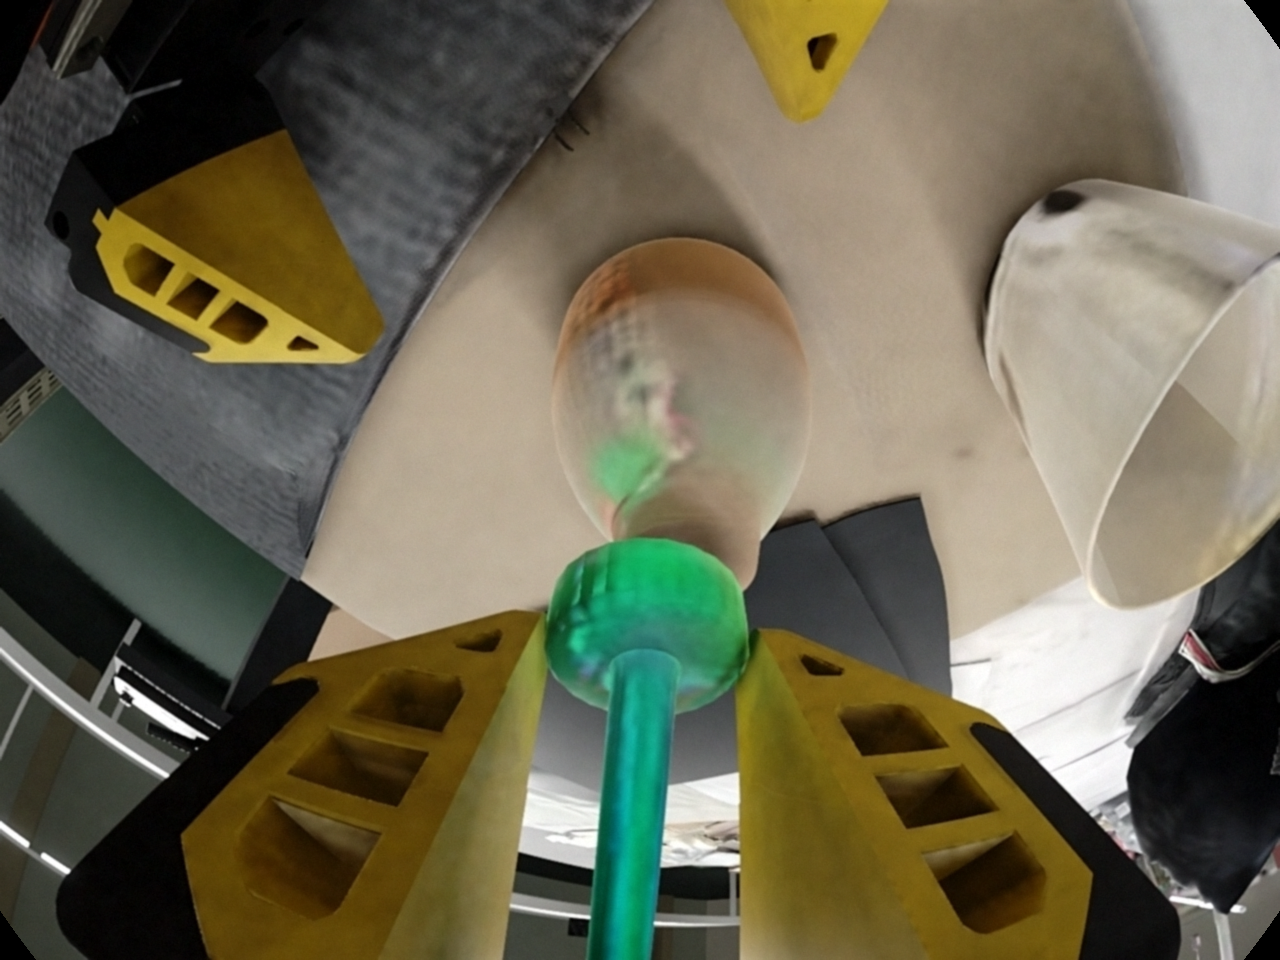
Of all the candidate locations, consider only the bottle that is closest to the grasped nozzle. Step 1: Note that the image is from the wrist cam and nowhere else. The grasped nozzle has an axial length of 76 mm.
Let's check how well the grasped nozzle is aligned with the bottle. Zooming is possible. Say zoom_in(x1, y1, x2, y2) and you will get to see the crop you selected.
zoom_in(420, 230, 1060, 870)
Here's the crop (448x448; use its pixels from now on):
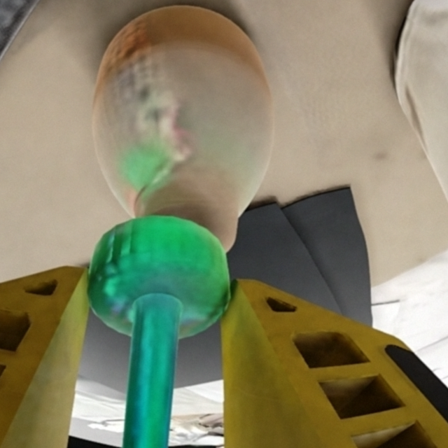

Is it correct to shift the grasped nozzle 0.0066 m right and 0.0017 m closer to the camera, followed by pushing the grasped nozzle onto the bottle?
Not yet. Tilt the grasped nozzle's back end 7.2° farther from the camera, pivoting on its leading end. Then make that move, and slide it straight on.

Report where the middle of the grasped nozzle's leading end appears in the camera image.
(159, 264)

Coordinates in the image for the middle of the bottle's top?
(187, 238)

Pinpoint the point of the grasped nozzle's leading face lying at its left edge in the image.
(92, 263)

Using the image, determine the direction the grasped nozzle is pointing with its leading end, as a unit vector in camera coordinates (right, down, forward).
[0.04, -0.55, 0.83]

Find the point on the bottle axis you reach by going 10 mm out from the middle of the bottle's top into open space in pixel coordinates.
(187, 271)

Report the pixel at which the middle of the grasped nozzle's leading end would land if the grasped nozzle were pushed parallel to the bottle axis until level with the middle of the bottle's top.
(160, 242)

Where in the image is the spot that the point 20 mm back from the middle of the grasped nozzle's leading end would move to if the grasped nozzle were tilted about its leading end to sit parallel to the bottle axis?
(155, 341)
